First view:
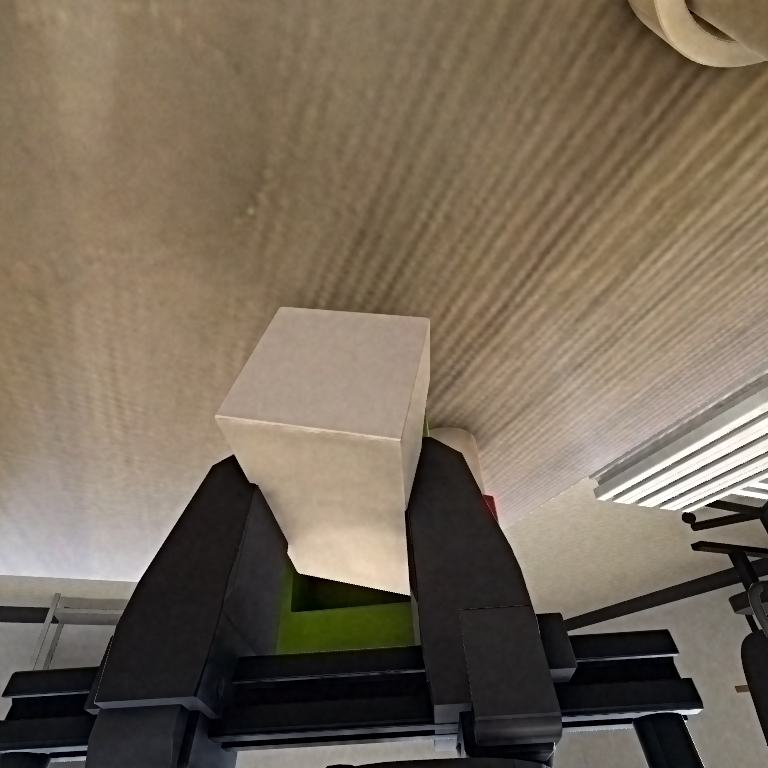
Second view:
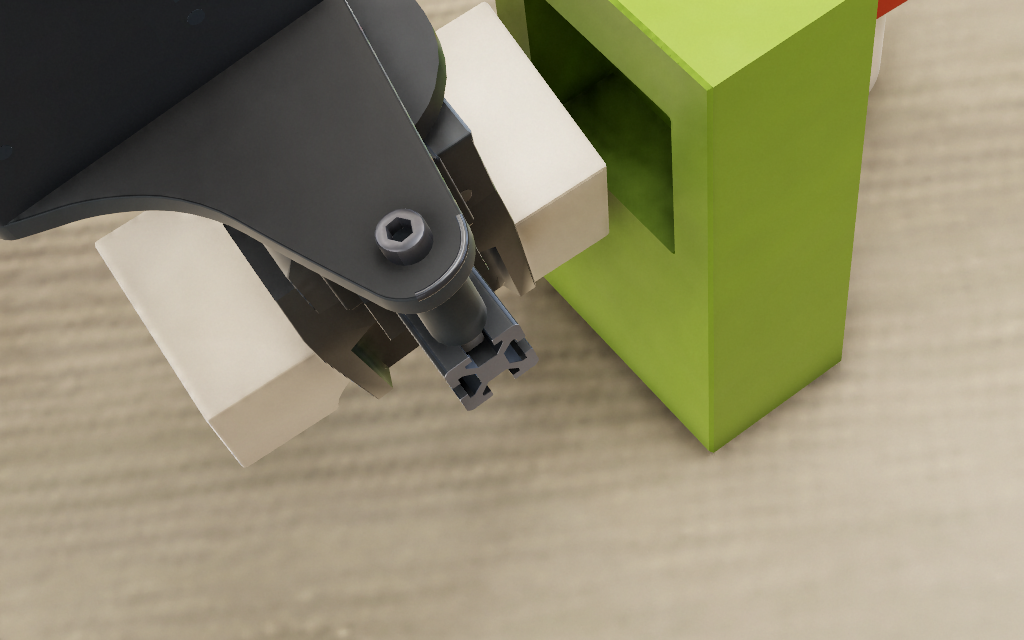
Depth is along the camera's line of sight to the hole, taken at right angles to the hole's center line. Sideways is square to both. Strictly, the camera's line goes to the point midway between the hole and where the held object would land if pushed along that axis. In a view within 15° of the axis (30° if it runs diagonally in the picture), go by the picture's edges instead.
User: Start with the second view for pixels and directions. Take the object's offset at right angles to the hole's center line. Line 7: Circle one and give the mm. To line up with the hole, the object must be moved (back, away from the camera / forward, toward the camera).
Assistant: Forward, toward the camera, 4.0 mm

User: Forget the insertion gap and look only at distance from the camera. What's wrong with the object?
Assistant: Too far from the camera.

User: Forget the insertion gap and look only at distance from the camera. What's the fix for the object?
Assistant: Move it toward the camera.

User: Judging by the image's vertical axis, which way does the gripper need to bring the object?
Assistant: Down

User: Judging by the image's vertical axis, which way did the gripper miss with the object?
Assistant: Up

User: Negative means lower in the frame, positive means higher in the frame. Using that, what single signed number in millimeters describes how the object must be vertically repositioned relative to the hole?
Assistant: -3.6 mm

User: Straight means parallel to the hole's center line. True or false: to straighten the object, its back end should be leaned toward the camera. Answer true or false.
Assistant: true
